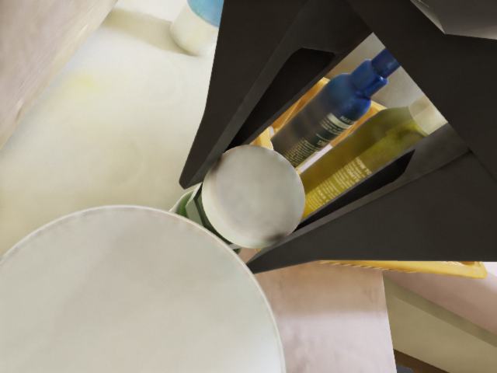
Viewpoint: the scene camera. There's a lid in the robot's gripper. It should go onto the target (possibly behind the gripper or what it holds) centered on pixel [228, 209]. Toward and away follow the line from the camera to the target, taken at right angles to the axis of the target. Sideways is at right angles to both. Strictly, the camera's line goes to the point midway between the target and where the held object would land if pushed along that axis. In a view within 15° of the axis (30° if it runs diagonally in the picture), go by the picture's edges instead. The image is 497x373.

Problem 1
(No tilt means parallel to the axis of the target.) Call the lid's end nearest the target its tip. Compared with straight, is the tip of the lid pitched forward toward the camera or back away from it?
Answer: The tip is pitched back away from the camera.
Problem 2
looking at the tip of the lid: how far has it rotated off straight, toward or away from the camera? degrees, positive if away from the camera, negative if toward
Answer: +16°
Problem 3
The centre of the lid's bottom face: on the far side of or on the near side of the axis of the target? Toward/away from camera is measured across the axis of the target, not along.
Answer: Near side
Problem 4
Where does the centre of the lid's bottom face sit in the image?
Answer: (249, 199)
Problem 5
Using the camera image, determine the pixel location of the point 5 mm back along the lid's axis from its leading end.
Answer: (255, 194)
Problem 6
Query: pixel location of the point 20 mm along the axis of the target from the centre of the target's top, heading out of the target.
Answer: (261, 179)
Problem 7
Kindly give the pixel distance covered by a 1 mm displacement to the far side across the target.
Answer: 2.0
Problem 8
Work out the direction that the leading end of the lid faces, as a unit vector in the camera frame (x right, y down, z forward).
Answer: [-0.39, 0.38, 0.84]
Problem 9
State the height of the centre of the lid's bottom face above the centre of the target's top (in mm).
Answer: 12.5 mm
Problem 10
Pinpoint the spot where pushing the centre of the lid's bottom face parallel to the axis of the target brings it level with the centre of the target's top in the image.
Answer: (229, 217)
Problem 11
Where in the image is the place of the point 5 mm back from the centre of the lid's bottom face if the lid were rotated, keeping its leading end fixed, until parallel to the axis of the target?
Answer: (258, 192)
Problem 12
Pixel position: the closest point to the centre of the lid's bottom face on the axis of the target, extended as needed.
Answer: (248, 191)
